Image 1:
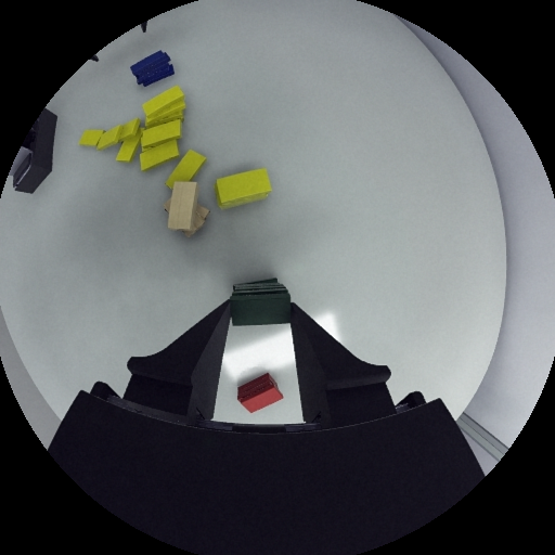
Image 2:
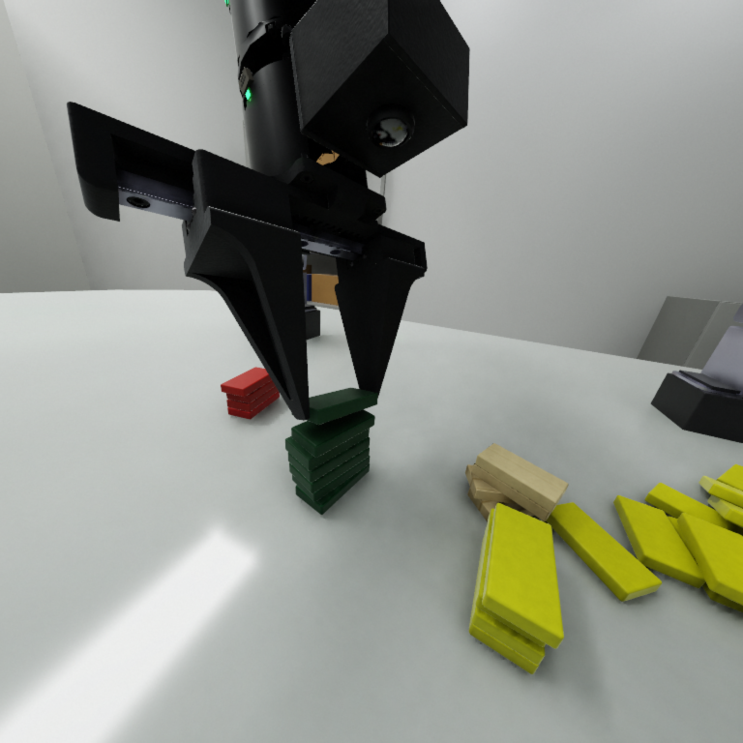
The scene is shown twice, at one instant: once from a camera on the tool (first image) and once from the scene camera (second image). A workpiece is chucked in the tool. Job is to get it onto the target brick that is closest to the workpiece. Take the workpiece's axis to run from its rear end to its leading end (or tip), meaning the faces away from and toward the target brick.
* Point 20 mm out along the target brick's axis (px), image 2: (337, 387)
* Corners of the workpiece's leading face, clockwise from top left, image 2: (291, 415), (351, 398), (377, 404), (318, 425)
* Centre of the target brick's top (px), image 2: (335, 420)
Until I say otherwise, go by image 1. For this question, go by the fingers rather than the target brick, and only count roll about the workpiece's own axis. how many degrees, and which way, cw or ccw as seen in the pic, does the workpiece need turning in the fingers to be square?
6° cw
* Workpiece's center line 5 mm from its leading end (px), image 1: (260, 311)
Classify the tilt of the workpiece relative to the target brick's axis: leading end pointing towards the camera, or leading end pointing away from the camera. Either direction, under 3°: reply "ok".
Towards
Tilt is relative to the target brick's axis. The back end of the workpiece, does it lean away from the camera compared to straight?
Yes
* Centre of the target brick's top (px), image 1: (260, 305)
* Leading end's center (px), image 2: (337, 409)
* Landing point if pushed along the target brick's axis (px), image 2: (337, 420)
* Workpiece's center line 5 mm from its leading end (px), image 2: (337, 400)
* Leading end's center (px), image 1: (260, 307)
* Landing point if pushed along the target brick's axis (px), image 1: (259, 304)
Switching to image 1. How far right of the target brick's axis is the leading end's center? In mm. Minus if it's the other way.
0
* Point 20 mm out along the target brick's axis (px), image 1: (263, 314)
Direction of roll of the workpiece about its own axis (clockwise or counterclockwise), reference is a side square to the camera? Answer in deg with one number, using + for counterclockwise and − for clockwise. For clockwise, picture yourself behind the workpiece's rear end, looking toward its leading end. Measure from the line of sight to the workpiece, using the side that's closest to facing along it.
5
